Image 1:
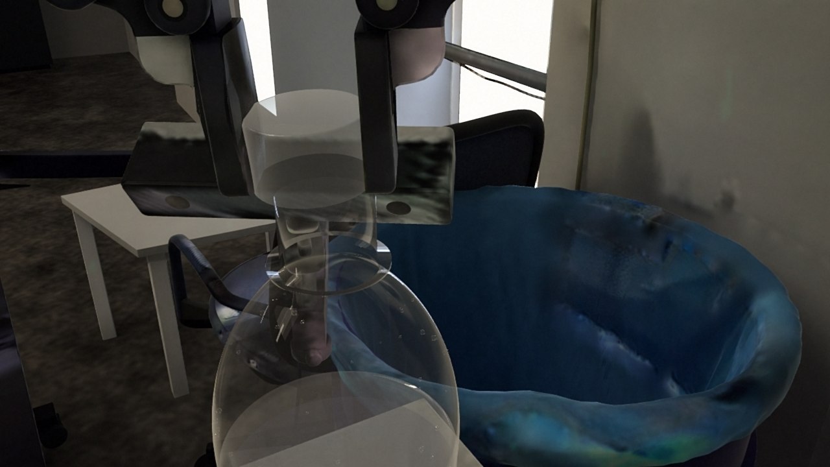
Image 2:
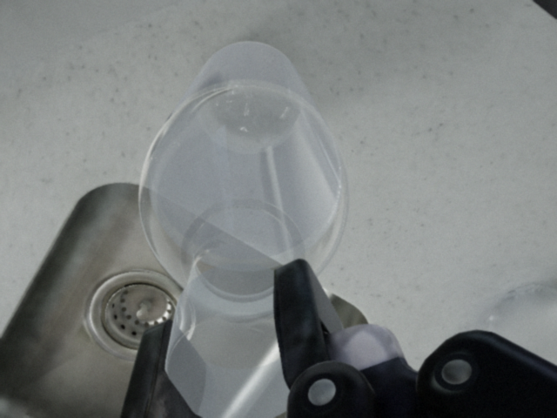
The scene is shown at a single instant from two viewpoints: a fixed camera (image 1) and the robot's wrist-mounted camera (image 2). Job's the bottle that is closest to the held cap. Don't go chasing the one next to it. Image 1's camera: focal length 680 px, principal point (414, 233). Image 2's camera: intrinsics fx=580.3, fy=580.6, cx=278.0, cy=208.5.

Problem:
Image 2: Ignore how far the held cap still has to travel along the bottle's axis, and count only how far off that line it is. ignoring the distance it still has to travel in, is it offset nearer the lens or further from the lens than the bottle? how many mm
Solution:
further from the lens, 3.8 mm
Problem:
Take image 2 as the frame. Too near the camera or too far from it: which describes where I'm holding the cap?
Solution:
Too far from it.
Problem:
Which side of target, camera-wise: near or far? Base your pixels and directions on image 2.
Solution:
Far.
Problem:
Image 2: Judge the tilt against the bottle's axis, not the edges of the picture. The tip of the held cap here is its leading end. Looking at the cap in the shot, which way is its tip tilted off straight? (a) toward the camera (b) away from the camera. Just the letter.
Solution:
a
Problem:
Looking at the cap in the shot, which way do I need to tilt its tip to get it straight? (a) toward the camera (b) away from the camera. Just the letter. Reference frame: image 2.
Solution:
b
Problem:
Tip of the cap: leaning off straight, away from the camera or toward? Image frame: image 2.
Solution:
Toward
